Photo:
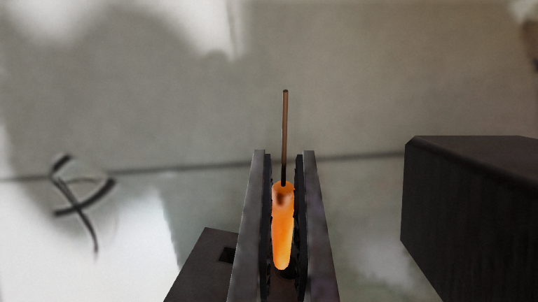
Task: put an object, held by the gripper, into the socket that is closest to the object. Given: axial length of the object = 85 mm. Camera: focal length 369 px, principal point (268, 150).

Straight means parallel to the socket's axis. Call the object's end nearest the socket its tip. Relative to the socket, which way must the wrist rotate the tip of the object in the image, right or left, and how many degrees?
Right, 4 degrees
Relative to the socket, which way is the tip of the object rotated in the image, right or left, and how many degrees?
Left, 4 degrees
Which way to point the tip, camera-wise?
Away from the camera.
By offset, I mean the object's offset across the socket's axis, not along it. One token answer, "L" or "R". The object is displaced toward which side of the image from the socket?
L
